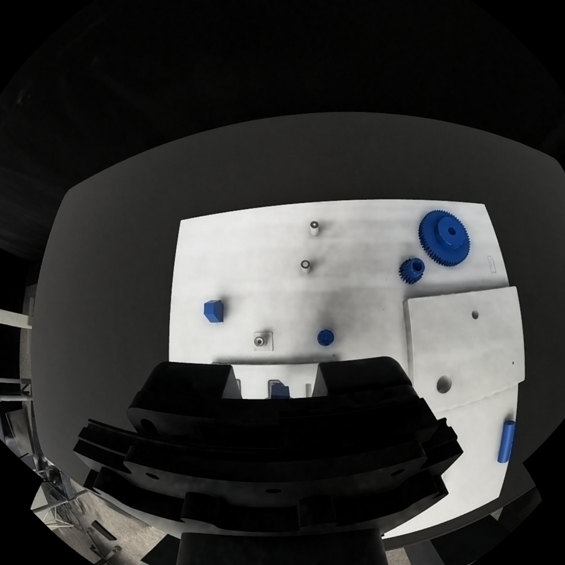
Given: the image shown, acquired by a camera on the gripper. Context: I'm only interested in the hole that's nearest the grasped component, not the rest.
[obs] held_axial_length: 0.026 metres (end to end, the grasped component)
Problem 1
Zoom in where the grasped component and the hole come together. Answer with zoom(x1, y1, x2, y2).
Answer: zoom(240, 360, 340, 460)
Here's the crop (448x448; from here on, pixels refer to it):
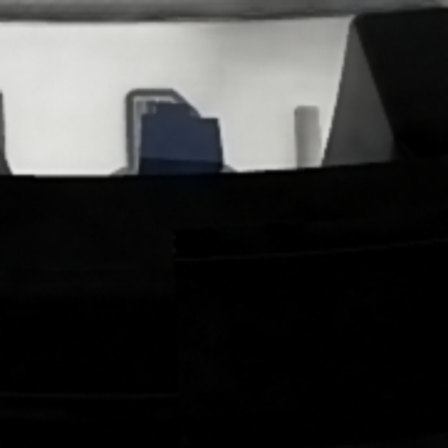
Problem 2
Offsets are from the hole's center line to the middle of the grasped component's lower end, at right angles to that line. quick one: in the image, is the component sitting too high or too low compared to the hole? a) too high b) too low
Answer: a
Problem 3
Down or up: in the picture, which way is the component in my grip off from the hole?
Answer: up
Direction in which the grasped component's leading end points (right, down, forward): [-0.03, 0.01, 1.00]
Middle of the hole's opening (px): (161, 147)
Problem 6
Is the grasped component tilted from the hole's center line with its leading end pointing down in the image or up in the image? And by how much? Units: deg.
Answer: Up, 15°
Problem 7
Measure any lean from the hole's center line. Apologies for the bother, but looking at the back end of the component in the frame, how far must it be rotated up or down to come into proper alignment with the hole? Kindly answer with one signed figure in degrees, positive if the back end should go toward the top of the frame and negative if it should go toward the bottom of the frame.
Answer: +15°
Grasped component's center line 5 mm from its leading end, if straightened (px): (170, 151)
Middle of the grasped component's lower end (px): (174, 146)
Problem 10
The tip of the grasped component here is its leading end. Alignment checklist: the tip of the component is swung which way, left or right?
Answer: left
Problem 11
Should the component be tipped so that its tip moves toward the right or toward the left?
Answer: Its tip should move toward the right.
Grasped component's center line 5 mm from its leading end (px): (174, 159)
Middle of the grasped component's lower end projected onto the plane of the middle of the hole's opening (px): (192, 123)
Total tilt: 17°
